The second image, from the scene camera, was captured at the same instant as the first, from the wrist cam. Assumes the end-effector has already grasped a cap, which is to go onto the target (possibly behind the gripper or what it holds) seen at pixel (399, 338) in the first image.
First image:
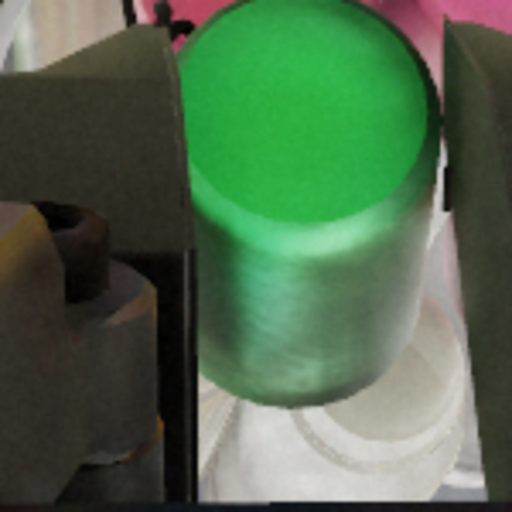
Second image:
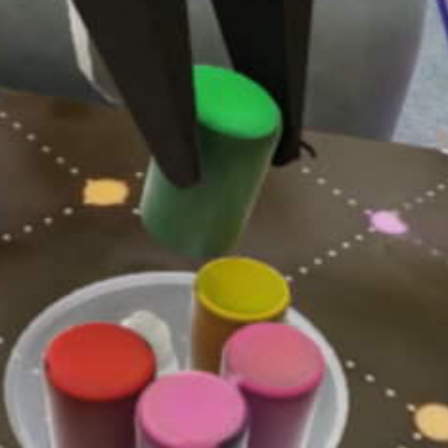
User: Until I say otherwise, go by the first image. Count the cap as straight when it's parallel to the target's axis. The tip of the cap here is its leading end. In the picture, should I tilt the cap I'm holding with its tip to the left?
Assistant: Yes
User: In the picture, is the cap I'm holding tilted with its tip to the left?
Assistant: No
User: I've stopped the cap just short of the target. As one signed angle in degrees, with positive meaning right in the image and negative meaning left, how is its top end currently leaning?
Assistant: -3°
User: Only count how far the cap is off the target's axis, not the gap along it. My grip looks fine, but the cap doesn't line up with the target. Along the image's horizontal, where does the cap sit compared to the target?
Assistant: To the left of it.
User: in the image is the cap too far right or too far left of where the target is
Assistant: too far left
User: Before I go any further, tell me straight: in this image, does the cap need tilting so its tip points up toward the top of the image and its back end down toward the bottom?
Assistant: Yes
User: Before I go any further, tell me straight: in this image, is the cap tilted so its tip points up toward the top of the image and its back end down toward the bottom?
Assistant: No
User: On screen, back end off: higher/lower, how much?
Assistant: Higher, 12°
